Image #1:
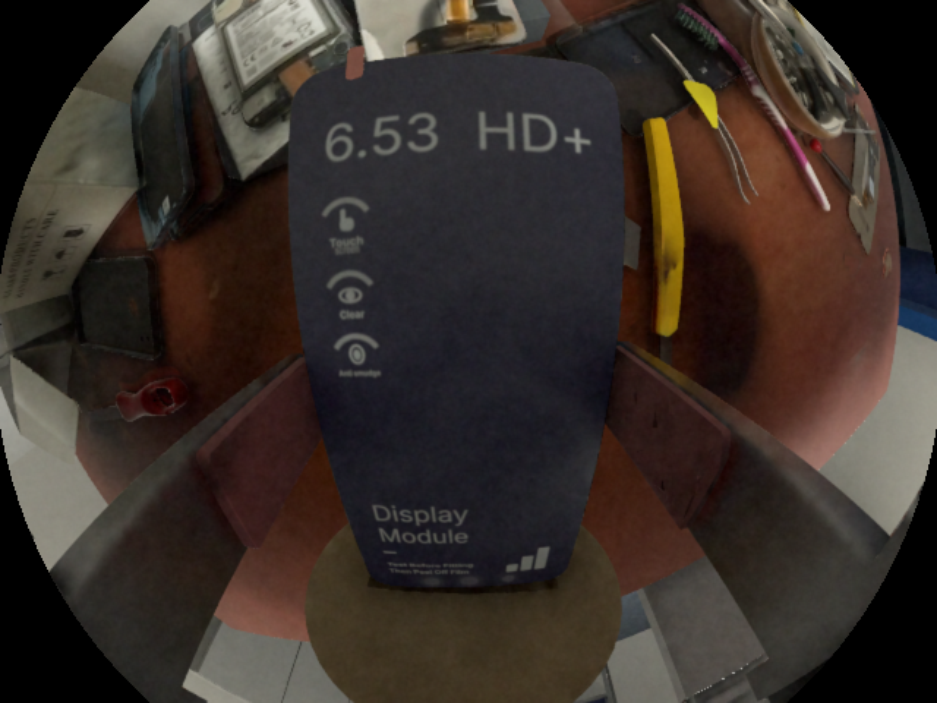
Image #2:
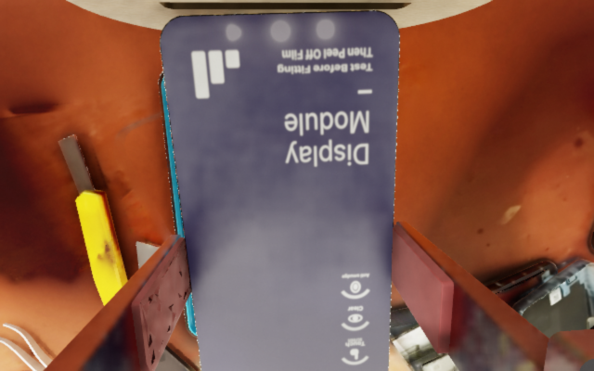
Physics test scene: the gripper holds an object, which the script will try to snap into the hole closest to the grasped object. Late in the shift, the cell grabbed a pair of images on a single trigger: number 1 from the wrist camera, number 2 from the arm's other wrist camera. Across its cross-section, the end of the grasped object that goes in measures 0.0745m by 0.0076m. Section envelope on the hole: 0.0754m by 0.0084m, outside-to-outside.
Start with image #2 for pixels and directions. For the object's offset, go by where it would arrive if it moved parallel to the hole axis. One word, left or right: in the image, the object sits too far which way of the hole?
left
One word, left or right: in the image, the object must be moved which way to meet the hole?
right
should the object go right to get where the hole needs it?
yes
